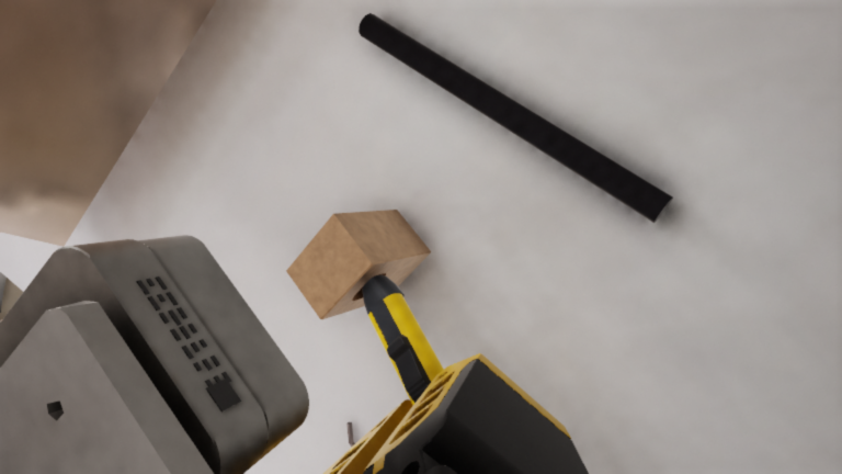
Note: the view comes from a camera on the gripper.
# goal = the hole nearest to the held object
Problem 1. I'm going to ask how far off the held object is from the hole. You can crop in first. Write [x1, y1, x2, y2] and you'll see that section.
[310, 220, 480, 390]
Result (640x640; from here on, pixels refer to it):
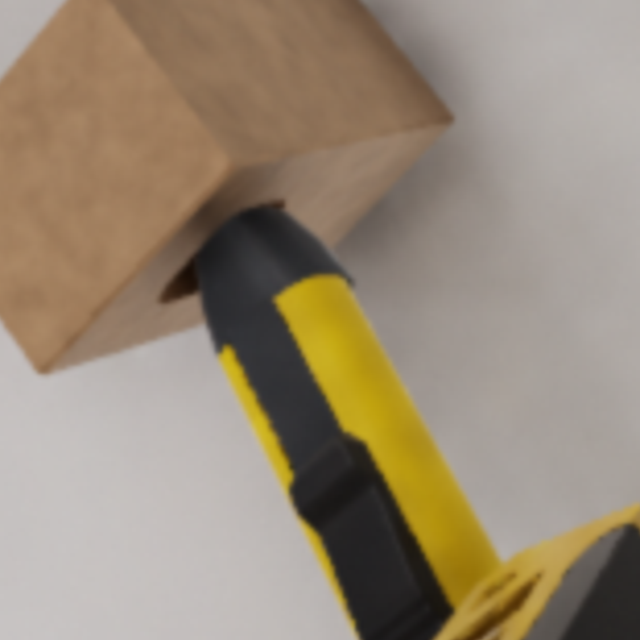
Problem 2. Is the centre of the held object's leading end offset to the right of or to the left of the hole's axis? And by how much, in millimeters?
3 mm right
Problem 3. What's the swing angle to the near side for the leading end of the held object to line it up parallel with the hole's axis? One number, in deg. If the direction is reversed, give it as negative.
10
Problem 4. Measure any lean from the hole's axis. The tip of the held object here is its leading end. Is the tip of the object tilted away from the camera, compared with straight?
Yes
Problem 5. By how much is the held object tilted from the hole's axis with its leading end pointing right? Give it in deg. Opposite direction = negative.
8
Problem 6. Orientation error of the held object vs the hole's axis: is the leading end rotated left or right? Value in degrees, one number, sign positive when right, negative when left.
8
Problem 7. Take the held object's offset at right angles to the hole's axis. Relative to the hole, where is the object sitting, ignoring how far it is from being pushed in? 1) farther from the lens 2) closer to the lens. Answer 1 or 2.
2
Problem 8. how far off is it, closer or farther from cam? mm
closer, 10 mm
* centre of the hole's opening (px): (221, 252)
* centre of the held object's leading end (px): (239, 232)
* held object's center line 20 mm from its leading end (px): (332, 408)
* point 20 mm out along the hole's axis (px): (340, 410)
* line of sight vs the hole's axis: 75 degrees
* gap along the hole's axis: 2 mm
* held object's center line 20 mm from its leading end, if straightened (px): (364, 398)
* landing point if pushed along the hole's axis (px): (226, 215)
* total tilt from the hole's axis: 13 degrees
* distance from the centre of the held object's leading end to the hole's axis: 10 mm
